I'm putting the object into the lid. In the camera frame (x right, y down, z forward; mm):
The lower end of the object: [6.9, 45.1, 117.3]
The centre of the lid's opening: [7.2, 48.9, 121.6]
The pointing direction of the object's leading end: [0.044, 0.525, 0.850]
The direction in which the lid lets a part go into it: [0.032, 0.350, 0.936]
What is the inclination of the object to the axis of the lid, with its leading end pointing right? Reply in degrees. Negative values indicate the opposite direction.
+0.7
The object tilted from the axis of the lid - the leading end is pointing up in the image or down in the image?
down
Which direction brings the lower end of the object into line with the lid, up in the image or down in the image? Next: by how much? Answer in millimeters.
down, 2.1 mm
